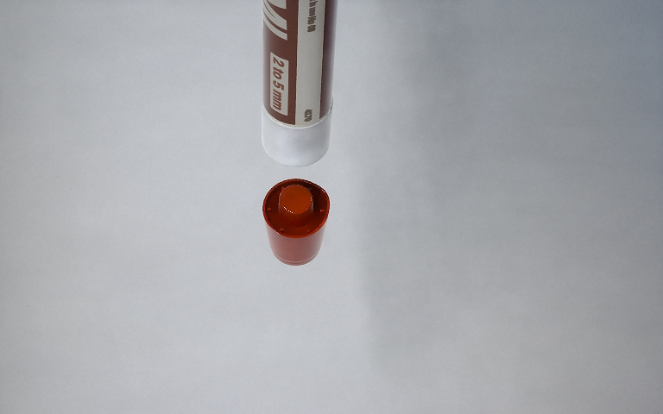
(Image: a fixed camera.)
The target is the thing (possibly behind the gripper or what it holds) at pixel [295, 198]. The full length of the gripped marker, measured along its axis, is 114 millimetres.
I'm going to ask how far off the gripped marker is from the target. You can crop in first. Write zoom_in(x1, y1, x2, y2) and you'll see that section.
zoom_in(220, 70, 410, 260)
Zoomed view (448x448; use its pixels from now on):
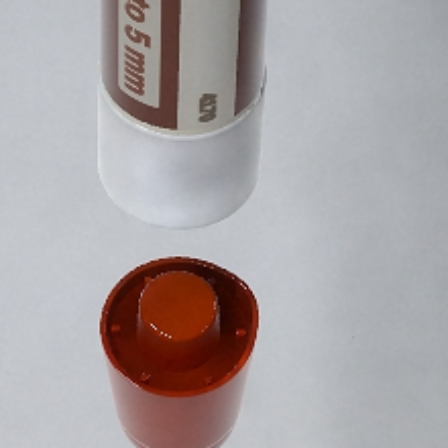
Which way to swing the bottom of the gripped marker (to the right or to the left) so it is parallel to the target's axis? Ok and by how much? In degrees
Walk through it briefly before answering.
Bottom at (179, 165)
20 mm back along its center line: (182, 49)
If it were straight, that would be at (179, 70)
The difference has a component of 2.6 px to the right
At about 9.64 px/mm, that's 2.6 / 9.64 = 0.3 mm
Its upper end leans asin(0.3 / 20) = 1° that way, so its bottom points to the left
Answer: right, 1 degree
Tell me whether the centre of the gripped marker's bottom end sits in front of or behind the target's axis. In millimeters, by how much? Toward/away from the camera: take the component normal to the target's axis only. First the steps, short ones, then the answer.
Bottom at (179, 165), target at (178, 304)
Gap along the axis ≈ 23.4 mm
Pushed straight on, it lands at (178, 264)
Its miss has a component of 39.8 px away from the viewer
Scale that way ≈ 7.74 px/mm
Offset = 39.8 / 7.74 = 5.1 mm
Answer: behind, 5.1 mm
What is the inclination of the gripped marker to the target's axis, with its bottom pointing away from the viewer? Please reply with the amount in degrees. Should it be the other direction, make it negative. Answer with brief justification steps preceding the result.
Bottom at (179, 165)
20 mm back along its center line: (182, 49)
If it were straight, that would be at (179, 70)
The difference has a component of 22.6 px away from the viewer
At about 8.29 px/mm, that's 22.6 / 8.29 = 2.7 mm
Its upper end leans asin(2.7 / 20) = 8° that way, so its bottom points toward the viewer
Answer: -8
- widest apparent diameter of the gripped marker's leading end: 163 px
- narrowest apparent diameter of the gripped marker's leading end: 130 px
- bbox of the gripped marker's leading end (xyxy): [97, 101, 260, 231]
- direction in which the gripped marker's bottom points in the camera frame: [-0.04, 0.56, 0.83]
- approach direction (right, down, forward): [-0.03, 0.45, 0.90]
